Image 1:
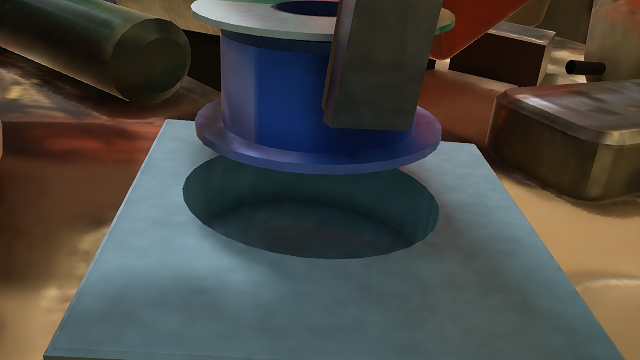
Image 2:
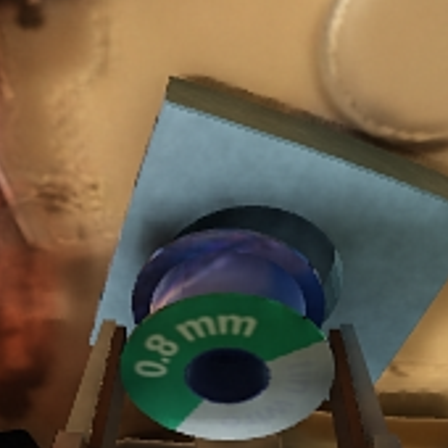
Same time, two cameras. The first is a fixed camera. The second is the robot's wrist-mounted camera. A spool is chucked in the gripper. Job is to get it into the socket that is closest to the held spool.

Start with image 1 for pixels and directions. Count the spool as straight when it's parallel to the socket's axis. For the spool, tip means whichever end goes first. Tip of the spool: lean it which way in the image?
Left
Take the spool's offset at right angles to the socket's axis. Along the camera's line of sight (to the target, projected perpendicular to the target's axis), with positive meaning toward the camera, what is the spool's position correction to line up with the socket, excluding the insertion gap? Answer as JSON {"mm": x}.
{"mm": 7.6}
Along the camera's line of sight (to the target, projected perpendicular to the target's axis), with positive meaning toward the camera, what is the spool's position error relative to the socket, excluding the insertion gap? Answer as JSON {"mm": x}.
{"mm": -7.6}
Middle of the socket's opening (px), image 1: (312, 192)
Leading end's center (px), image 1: (318, 127)
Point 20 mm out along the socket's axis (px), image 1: (321, 110)
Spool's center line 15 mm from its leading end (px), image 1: (321, 63)
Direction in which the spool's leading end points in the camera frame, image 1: [-0.04, 0.92, 0.40]
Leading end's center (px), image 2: (228, 307)
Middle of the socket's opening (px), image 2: (249, 286)
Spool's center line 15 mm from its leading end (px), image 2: (227, 344)
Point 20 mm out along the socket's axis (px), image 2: (253, 329)
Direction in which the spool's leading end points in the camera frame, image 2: [-0.05, -0.69, 0.72]
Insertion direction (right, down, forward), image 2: [-0.08, -0.65, 0.76]
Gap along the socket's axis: 13.4 mm
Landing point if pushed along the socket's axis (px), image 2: (227, 279)
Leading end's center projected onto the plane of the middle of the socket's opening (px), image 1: (313, 179)
